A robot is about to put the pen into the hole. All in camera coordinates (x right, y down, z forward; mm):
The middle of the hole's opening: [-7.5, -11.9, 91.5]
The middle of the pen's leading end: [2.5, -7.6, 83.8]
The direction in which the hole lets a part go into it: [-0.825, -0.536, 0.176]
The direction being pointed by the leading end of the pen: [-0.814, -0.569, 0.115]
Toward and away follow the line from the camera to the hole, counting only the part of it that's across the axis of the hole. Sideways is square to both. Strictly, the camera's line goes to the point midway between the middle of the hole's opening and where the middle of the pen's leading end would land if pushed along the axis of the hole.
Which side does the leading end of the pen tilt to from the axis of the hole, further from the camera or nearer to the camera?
Nearer
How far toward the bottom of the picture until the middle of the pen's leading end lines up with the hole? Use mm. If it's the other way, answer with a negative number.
2.3
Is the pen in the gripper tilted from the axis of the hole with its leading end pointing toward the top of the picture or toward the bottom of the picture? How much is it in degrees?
Up, 2.2 degrees
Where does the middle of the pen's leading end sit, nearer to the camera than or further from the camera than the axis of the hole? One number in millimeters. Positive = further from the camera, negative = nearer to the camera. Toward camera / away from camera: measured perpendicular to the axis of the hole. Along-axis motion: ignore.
-5.5
